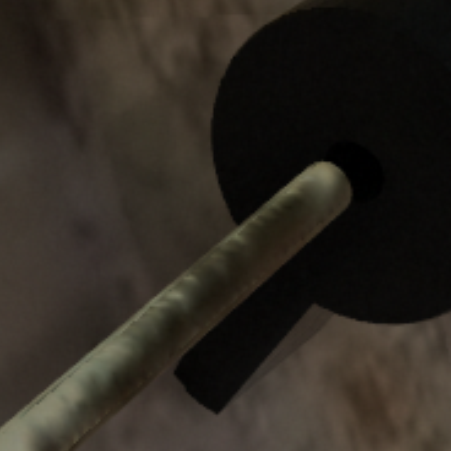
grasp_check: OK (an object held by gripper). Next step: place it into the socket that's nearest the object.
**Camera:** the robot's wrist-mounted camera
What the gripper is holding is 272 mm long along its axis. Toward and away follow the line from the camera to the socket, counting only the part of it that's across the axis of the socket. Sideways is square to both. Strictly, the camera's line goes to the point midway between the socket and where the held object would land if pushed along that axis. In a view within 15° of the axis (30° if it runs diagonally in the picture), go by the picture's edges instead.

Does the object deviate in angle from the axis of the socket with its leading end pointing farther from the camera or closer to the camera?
closer

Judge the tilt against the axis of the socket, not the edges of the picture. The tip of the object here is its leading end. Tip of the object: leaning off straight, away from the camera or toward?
Toward

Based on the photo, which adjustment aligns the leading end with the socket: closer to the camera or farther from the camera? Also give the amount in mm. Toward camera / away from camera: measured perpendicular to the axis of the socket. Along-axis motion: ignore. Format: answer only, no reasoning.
farther, 1.6 mm

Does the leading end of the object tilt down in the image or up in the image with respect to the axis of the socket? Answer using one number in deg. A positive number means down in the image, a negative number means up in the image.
-0.2

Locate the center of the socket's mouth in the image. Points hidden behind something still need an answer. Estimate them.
[353, 171]

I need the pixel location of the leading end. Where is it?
[328, 186]

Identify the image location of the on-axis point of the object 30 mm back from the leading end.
[117, 347]

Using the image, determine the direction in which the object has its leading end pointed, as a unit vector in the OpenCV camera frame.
[0.60, -0.40, 0.69]

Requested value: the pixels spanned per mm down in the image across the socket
11.8

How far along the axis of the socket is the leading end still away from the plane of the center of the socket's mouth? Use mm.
6.1 mm

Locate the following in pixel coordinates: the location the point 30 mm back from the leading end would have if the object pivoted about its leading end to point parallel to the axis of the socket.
[130, 335]

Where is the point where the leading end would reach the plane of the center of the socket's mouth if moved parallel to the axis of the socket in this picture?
[364, 160]
